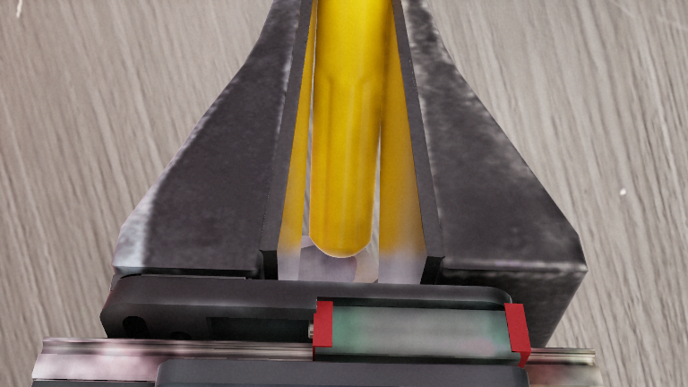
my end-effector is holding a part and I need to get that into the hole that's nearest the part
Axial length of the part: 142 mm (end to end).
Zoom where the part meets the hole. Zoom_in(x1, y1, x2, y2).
zoom_in(220, 17, 590, 387)
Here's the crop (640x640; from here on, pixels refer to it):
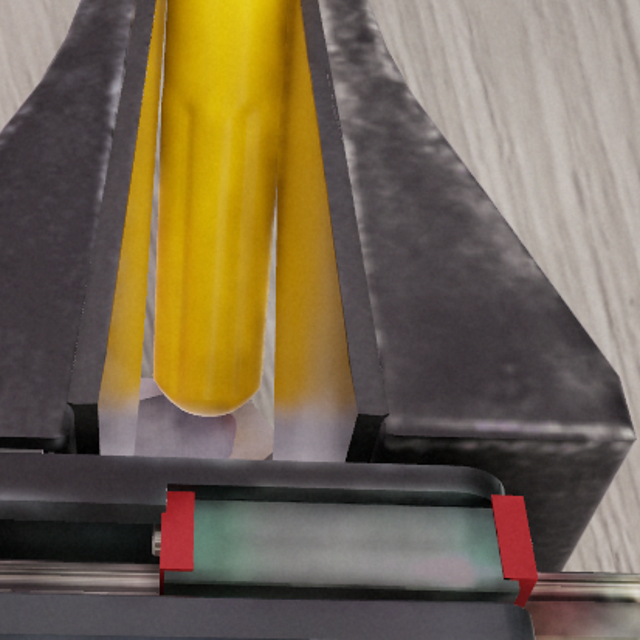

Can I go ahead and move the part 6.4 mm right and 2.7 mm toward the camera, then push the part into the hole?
Not yet. That move goes the wrong way. Tilt the part's tail end 4° left and 4° toward the camera, pivoting on its leading end. Shift the part 6.4 mm left and 2.7 mm toward the camera. Then slide it straight in.
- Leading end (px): [206, 408]
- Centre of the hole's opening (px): [164, 435]
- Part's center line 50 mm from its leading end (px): [223, 79]
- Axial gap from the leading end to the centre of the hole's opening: 2.7 mm
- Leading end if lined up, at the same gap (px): [164, 420]
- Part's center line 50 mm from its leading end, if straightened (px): [198, 87]
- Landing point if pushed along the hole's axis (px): [207, 423]
